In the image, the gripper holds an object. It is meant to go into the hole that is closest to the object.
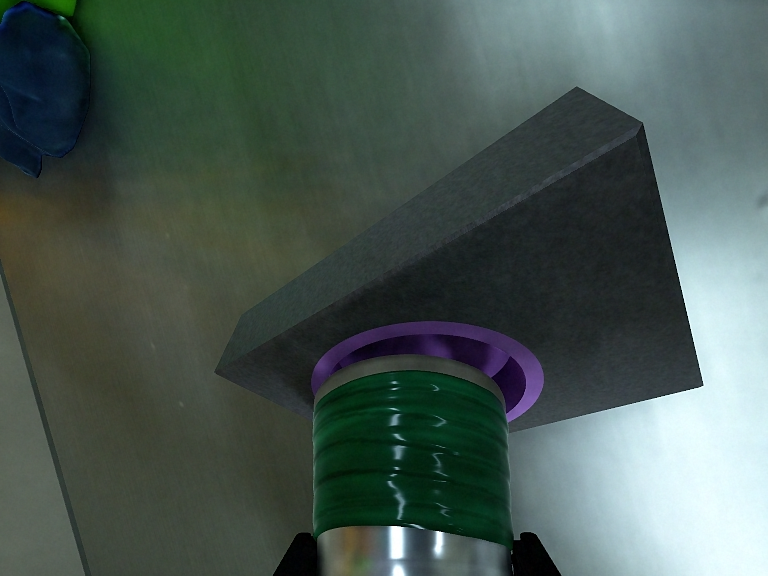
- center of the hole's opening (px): (424, 394)
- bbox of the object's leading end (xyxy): [315, 352, 503, 446]
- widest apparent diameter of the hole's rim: 198 px
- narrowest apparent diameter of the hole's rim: 100 px
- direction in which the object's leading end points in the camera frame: [0.04, -0.67, 0.74]
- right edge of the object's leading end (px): (503, 407)
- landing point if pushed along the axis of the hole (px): (407, 400)
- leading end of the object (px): (407, 408)
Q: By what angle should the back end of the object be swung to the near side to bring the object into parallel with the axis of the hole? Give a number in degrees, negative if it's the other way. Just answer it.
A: -1
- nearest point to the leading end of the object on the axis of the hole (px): (424, 403)
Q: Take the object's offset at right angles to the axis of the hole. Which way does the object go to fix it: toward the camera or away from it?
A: Toward the camera, 3.3 mm.
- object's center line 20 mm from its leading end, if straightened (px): (409, 480)
